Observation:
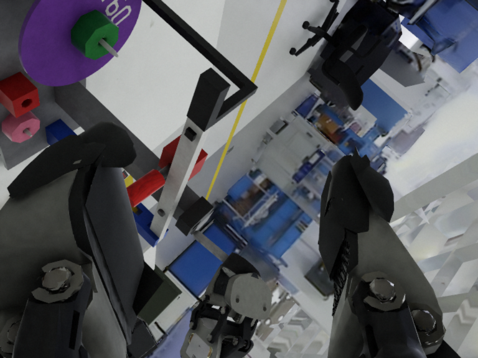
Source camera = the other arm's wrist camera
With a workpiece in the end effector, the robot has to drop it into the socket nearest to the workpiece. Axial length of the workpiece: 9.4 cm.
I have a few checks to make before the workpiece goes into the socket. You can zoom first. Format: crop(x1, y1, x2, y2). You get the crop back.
crop(150, 160, 250, 260)
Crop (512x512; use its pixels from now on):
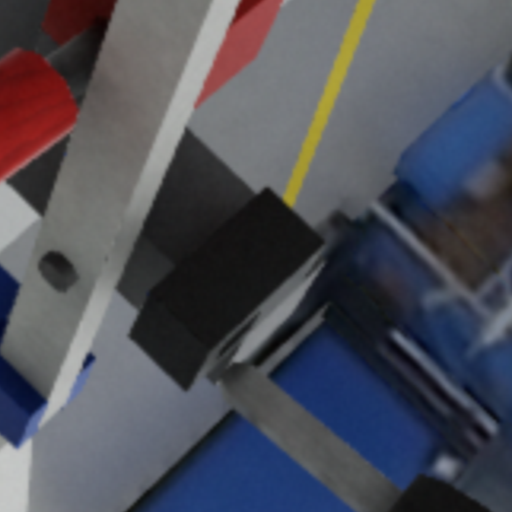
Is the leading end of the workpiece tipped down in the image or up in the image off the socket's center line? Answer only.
down
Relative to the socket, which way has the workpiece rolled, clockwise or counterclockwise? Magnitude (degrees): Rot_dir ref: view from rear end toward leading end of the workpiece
Hard to tell from this view: probably between 10° clockwise and 29° counterclockwise. I'd look again from closer, or from another side.
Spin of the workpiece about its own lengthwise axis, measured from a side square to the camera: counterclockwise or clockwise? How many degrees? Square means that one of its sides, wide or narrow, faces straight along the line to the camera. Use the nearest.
Hard to tell from this view: probably between 31° clockwise and 7° counterclockwise. I'd look again from closer, or from another side.
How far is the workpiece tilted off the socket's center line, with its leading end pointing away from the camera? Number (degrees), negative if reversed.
-1
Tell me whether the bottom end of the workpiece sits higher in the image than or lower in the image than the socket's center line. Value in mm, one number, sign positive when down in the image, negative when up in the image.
8.3
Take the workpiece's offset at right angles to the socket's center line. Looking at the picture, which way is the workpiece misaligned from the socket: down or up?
Down
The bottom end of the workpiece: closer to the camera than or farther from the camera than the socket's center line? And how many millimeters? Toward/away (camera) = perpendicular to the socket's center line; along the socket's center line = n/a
Hard to tell from this view: somewhere between 23.0 mm closer and 7.0 mm farther. A closer look or another angle would help.
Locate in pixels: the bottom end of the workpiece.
(225, 371)
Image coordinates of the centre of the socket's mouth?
(238, 335)
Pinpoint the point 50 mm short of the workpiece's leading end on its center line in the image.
(389, 509)
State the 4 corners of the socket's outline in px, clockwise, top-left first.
(226, 342), (261, 309), (249, 328), (215, 361)
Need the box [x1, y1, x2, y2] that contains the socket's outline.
[215, 309, 261, 361]
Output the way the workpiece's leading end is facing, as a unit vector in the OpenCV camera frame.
[-0.77, -0.63, 0.08]
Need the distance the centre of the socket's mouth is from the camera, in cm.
51.1 cm
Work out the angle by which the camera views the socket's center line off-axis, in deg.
84°
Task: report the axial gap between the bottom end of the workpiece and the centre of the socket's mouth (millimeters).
4.1 mm
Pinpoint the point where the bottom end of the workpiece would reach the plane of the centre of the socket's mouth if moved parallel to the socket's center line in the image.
(212, 359)
